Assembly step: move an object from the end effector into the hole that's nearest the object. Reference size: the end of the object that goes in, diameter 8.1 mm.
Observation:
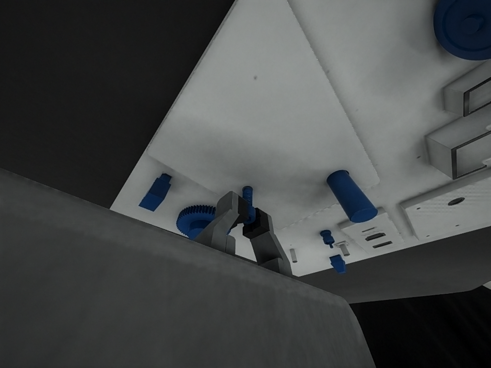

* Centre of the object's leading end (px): [247, 190]
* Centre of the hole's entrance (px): [247, 189]
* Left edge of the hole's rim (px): [242, 190]
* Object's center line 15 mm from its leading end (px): [247, 204]
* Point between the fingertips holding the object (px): [245, 206]
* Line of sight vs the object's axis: 45 degrees
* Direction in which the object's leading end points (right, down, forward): [0.04, -0.68, 0.73]
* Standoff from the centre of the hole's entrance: 0.9 mm
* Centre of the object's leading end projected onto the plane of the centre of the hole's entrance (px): [247, 189]
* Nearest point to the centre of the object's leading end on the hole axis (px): [247, 190]
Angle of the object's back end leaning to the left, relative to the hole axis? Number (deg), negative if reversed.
4
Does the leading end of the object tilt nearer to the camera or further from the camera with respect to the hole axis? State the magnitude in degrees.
Further, 1 degree
